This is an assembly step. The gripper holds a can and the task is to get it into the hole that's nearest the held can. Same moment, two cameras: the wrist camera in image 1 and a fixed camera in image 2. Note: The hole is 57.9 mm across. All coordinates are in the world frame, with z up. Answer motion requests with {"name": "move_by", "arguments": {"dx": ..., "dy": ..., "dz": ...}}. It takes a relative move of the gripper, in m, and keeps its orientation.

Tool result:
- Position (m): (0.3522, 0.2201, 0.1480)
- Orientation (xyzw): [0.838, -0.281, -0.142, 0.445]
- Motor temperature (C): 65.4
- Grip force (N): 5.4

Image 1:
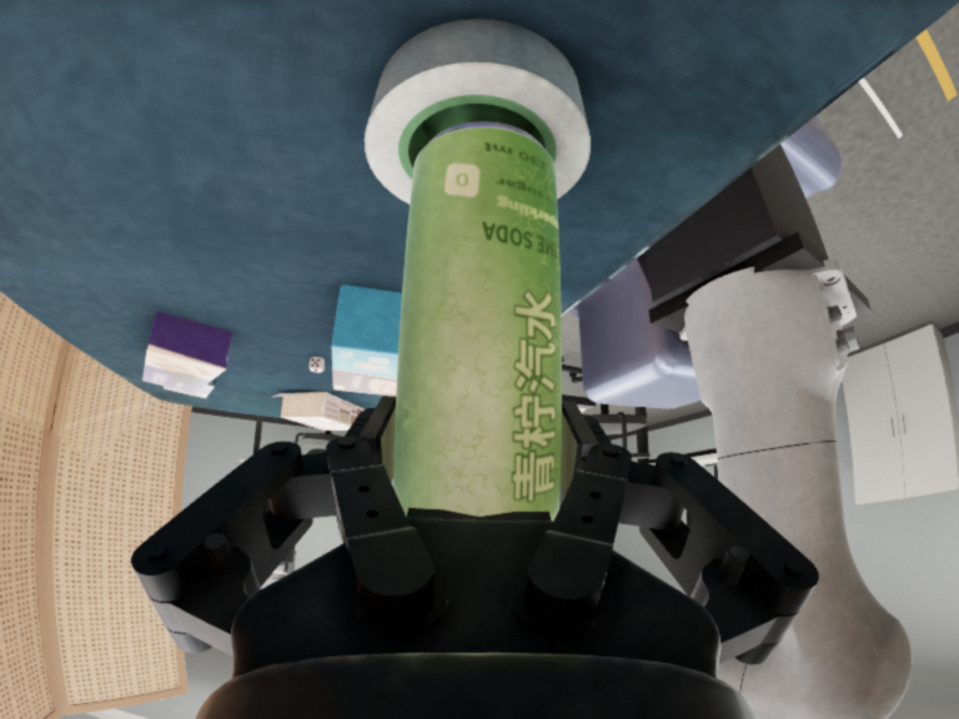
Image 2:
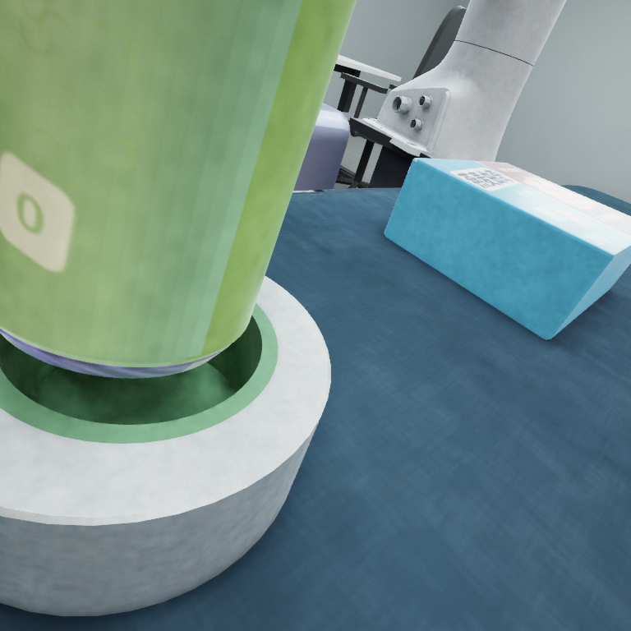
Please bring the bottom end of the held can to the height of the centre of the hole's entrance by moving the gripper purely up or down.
{"name": "move_by", "arguments": {"dx": 0.0000, "dy": 0.0000, "dz": -0.0052}}
